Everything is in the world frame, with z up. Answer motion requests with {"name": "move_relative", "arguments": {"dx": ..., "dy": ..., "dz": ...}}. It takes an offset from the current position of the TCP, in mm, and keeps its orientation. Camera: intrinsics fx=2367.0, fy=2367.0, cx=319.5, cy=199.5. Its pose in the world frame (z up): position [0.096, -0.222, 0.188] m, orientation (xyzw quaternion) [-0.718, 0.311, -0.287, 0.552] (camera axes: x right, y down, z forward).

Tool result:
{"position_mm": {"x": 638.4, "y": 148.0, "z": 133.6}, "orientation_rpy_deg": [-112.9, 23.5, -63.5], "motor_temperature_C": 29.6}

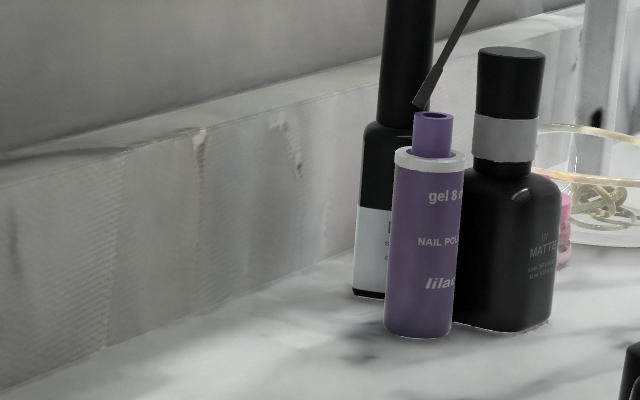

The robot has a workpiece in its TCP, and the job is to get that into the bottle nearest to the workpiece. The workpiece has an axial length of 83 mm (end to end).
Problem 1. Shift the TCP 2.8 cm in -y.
{"name": "move_relative", "arguments": {"dx": 0.0, "dy": -28.0, "dz": 0.0}}

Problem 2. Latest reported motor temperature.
29.6 C
